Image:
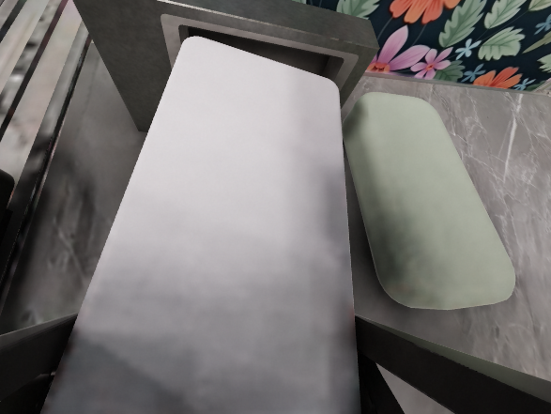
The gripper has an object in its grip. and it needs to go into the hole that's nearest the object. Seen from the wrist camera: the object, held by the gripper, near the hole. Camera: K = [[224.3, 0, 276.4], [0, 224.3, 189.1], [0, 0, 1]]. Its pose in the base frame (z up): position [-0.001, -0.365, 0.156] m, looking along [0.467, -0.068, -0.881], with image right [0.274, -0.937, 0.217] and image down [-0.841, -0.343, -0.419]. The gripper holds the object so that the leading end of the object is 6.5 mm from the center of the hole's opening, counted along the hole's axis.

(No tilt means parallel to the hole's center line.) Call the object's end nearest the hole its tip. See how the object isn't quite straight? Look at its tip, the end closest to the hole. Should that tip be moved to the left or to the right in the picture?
Left
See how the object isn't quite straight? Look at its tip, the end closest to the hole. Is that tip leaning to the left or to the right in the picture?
Right
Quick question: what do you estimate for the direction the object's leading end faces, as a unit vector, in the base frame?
[0.98, 0.22, 0.02]
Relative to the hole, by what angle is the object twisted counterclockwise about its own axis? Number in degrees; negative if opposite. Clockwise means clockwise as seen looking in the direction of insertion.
-4
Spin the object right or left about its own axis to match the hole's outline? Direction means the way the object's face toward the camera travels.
Left
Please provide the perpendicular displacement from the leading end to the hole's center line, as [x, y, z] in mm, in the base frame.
[0.0, -0.1, -0.1]
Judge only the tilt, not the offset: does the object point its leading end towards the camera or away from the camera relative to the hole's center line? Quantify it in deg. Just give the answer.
Towards, 1°
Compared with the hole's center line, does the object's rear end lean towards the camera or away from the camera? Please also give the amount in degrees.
Away, 1°
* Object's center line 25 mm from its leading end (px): (257, 116)
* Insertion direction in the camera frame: [-0.03, -0.91, 0.42]
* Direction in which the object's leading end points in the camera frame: [0.07, -0.91, 0.42]
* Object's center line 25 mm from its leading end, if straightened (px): (262, 116)
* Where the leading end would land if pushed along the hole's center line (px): (262, 74)
